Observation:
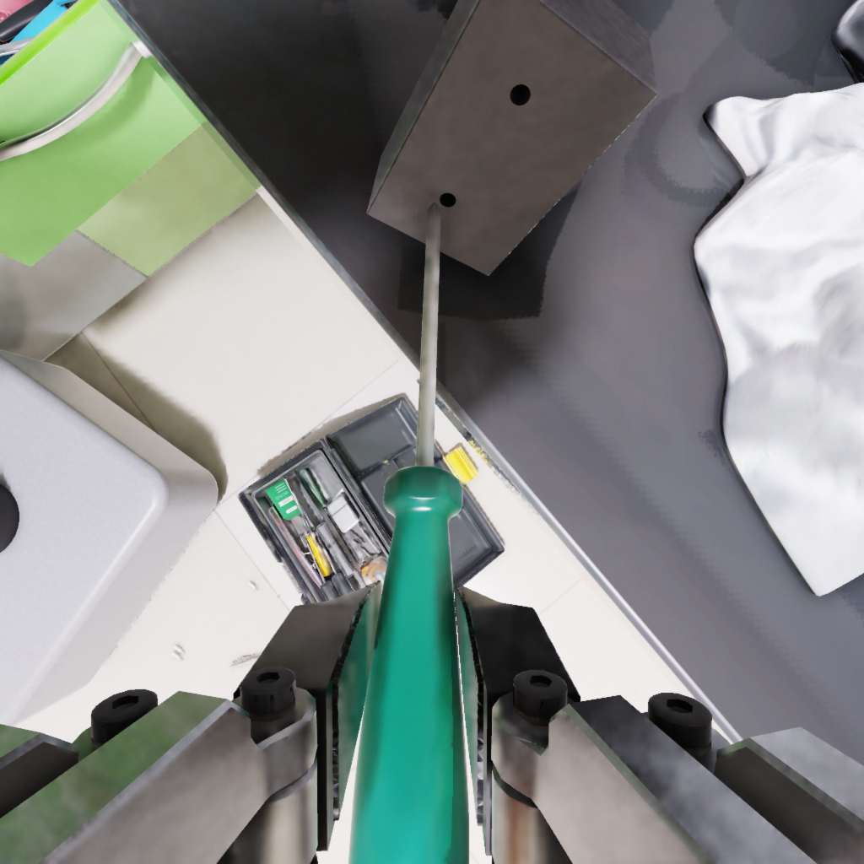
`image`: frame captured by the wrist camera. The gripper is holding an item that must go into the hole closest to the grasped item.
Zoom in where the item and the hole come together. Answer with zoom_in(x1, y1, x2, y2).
zoom_in(370, 140, 500, 270)
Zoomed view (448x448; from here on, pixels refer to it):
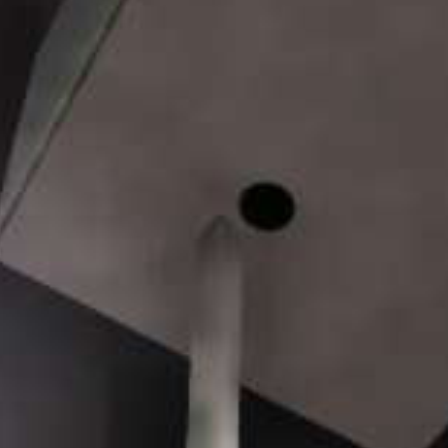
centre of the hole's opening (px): (267, 207)
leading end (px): (220, 228)
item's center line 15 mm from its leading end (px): (217, 339)
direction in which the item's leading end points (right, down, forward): [0.03, -0.90, 0.44]
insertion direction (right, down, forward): [0.11, -0.88, 0.46]
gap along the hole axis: 6 mm
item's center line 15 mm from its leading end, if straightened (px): (203, 336)
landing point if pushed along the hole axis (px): (227, 188)
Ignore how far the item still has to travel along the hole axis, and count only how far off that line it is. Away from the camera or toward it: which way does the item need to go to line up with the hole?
away
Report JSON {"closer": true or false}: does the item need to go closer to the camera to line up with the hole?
{"closer": false}
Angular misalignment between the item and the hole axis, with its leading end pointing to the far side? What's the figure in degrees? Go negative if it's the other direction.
0
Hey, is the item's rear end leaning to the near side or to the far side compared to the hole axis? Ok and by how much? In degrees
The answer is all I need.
0 deg
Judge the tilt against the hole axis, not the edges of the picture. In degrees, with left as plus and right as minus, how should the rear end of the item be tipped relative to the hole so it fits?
+5°
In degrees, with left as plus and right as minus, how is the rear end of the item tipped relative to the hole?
-5°
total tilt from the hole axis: 5 deg
